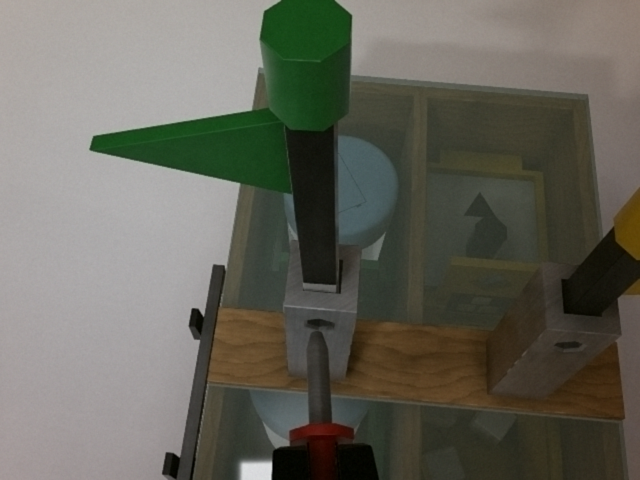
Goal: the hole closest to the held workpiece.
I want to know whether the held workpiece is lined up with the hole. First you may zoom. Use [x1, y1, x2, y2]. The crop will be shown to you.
[250, 280, 400, 430]
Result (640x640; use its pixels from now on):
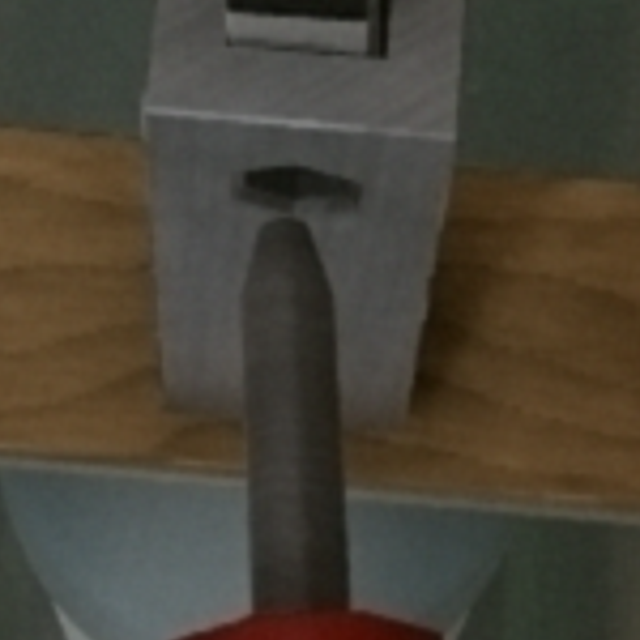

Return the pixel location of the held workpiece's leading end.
(283, 226)

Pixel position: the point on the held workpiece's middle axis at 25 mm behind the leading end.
(301, 616)

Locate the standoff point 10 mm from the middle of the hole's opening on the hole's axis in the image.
(282, 336)

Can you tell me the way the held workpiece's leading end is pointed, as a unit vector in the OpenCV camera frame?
[-0.05, -0.86, 0.51]

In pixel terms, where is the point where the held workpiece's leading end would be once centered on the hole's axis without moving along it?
(289, 257)

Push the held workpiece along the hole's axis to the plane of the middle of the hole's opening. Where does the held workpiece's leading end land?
(289, 157)

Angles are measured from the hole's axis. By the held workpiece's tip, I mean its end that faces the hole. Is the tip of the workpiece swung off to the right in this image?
No.

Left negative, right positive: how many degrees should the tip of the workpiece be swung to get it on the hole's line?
7°

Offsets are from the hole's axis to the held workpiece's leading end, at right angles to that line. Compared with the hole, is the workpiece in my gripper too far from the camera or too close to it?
It's too close to the camera.

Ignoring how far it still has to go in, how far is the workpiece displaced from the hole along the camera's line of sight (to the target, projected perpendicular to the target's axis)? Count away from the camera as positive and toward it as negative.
-6 mm
